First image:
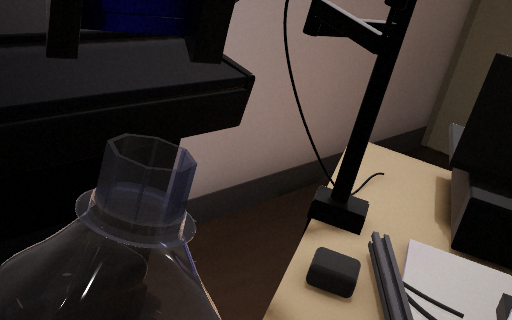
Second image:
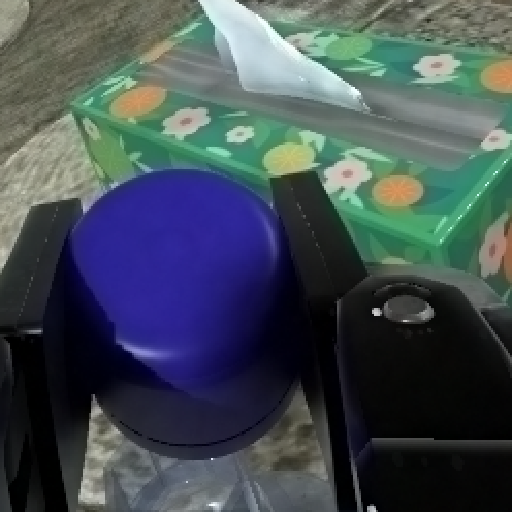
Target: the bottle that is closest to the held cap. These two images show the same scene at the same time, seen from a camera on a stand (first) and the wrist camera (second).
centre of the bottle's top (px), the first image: (152, 151)
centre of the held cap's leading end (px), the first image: (133, 32)
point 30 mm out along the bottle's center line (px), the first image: (180, 42)
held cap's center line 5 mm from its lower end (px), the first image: (134, 11)
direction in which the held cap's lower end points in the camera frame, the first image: [-0.07, 0.99, 0.15]
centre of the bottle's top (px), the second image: (172, 474)
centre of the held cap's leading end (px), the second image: (191, 342)
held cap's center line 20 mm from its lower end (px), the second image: (172, 252)
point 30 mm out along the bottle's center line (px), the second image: (112, 330)
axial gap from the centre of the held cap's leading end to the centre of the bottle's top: 29.1 mm
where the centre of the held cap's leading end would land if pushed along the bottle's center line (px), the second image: (246, 487)
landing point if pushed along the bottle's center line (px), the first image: (108, 138)
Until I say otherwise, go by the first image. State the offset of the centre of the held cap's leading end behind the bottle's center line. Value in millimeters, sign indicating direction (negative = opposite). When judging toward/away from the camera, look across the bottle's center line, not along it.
1.6
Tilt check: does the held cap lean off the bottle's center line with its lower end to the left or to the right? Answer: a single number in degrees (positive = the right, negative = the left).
11
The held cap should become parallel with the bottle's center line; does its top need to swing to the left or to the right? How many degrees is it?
right, 11°
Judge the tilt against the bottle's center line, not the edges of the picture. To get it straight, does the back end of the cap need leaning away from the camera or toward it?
Toward the camera
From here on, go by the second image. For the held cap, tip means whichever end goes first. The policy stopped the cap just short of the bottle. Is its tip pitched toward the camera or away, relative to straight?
Its tip is pitched away from the camera.
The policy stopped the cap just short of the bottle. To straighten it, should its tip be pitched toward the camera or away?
Its tip should be pitched toward the camera.
